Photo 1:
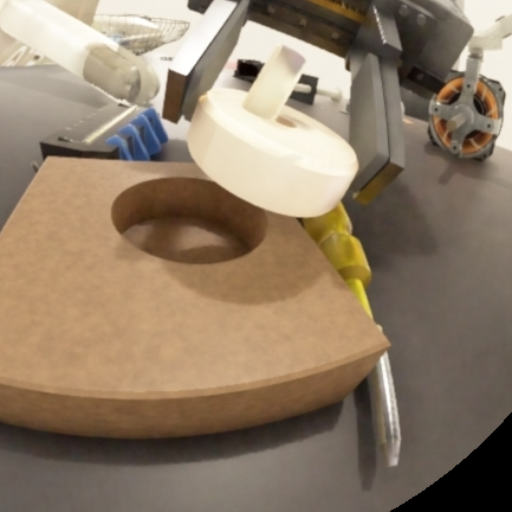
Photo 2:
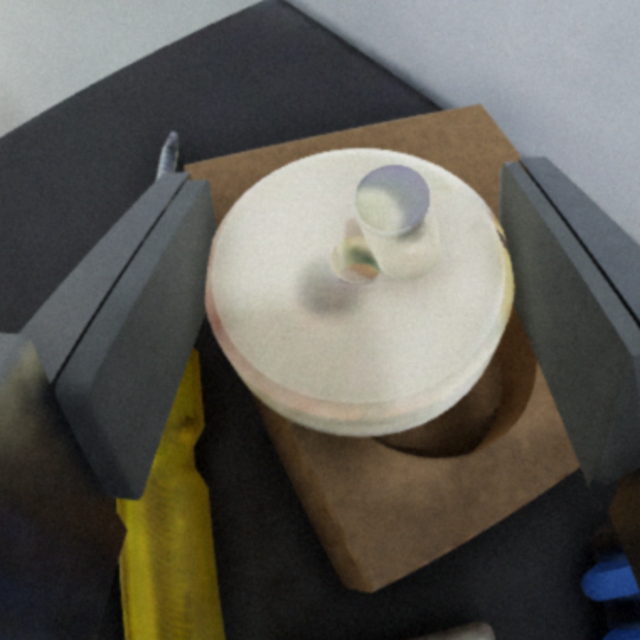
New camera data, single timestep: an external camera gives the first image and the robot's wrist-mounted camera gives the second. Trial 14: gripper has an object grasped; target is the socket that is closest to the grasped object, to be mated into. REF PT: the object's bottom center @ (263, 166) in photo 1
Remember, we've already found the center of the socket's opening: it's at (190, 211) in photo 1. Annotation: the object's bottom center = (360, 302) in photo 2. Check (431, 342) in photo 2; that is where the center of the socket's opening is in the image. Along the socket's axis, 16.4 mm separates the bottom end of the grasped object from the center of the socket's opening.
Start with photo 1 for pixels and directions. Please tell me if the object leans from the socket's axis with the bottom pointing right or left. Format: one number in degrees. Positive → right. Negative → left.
-14
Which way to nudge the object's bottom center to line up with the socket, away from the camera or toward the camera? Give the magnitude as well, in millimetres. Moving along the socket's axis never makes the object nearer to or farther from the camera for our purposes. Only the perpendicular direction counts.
away, 0.5 mm
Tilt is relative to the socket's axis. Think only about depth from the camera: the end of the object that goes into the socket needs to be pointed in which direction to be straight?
Toward the camera
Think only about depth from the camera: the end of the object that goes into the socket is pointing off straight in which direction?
Away from the camera
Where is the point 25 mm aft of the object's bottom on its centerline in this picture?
(304, 70)
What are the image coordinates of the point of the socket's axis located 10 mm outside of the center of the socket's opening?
(194, 179)
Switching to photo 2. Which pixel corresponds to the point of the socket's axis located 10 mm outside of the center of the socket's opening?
(450, 319)
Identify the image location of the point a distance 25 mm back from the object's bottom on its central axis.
(353, 197)
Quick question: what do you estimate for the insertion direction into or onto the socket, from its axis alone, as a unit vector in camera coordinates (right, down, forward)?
[-0.24, 0.60, 0.76]
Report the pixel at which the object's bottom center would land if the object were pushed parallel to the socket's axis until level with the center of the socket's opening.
(339, 344)
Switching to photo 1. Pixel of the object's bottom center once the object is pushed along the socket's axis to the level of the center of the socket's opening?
(251, 222)
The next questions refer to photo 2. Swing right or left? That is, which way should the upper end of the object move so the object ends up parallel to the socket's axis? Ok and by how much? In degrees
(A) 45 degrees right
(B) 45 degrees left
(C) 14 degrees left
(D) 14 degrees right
D
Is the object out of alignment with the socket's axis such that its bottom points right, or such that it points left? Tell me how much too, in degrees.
right, 14 degrees
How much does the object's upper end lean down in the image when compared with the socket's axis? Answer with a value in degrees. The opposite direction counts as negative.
0
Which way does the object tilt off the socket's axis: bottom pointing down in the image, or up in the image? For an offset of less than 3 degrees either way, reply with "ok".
ok
